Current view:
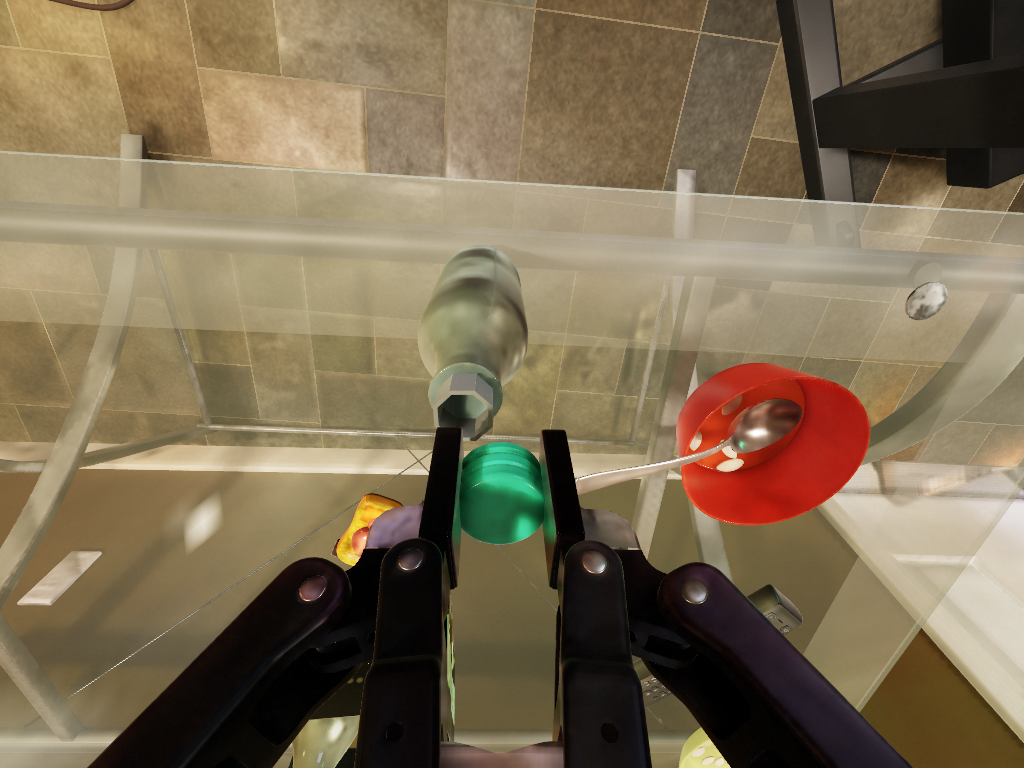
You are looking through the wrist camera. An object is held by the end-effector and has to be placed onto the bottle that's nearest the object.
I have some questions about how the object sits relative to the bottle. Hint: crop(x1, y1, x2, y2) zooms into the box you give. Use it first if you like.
crop(360, 320, 600, 560)
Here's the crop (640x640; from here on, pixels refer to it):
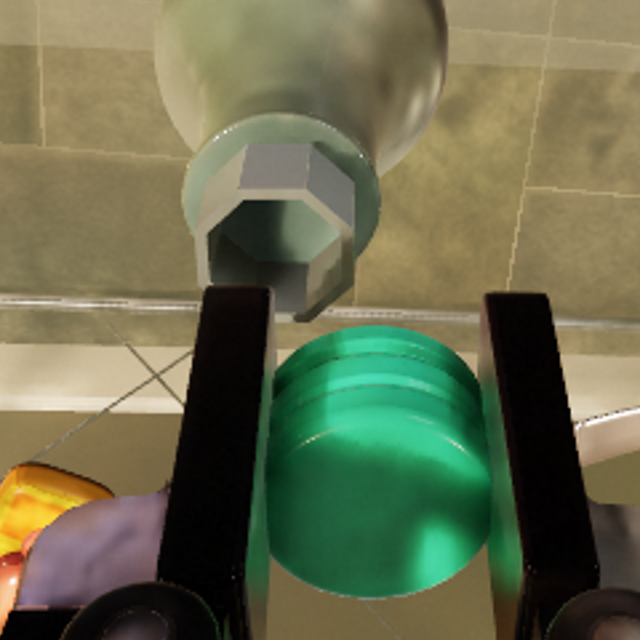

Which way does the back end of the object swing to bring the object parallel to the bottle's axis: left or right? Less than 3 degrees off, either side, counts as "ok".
ok

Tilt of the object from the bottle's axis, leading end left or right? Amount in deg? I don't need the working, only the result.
Left, 1 degree

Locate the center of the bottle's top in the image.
(274, 258)

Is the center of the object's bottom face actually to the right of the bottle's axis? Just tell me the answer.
Yes

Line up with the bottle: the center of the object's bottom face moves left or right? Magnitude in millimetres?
Left, 12.4 mm

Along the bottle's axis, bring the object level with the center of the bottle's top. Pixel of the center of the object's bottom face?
(372, 330)

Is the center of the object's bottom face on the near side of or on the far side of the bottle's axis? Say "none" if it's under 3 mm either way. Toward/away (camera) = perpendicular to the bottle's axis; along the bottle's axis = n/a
Far side

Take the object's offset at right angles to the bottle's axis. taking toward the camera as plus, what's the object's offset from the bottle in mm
-9.6 mm

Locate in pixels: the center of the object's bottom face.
(372, 416)

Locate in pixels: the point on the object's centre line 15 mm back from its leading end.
(376, 512)

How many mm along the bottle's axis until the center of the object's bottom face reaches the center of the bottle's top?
16.8 mm

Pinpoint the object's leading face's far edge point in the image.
(364, 502)
